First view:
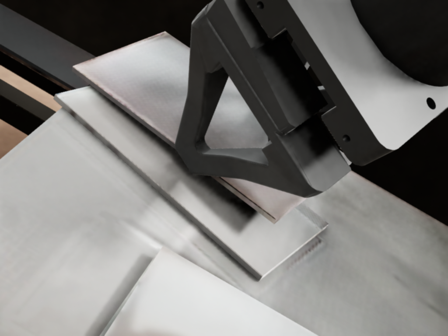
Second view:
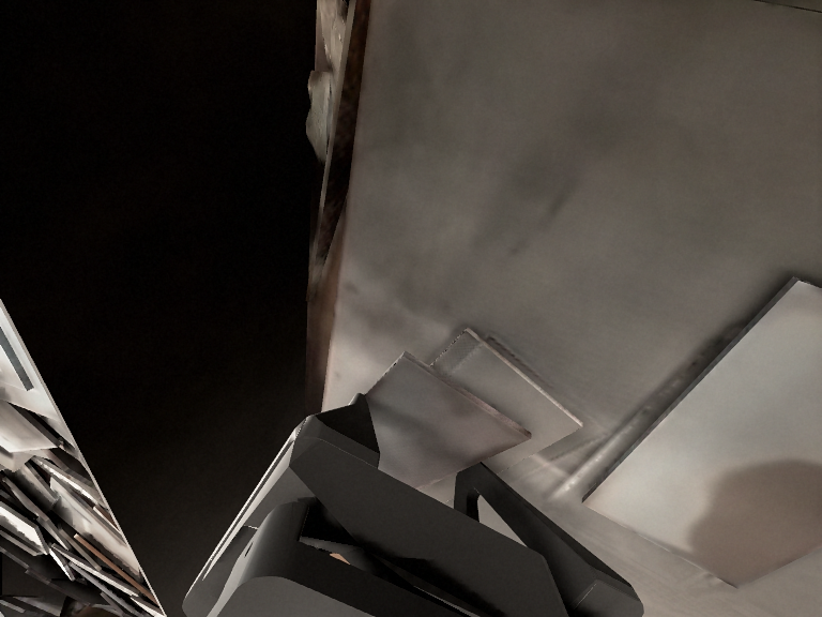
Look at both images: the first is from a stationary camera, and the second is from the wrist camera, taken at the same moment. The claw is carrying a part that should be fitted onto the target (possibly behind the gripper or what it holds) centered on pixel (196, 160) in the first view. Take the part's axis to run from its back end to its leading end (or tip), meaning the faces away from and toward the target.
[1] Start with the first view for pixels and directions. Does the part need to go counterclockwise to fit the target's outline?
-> Yes
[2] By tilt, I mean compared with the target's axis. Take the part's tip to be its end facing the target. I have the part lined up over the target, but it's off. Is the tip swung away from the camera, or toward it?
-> Away from the camera.
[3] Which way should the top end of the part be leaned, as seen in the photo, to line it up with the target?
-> Right
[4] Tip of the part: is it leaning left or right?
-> Right.
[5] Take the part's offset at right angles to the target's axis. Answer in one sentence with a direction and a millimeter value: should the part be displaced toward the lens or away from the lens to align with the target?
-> It should be displaced 18.8 mm toward the lens.
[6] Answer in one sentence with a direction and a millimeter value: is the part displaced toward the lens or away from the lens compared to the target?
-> It is displaced 18.8 mm away from the lens.
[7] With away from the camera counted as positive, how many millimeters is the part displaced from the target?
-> 18.8 mm
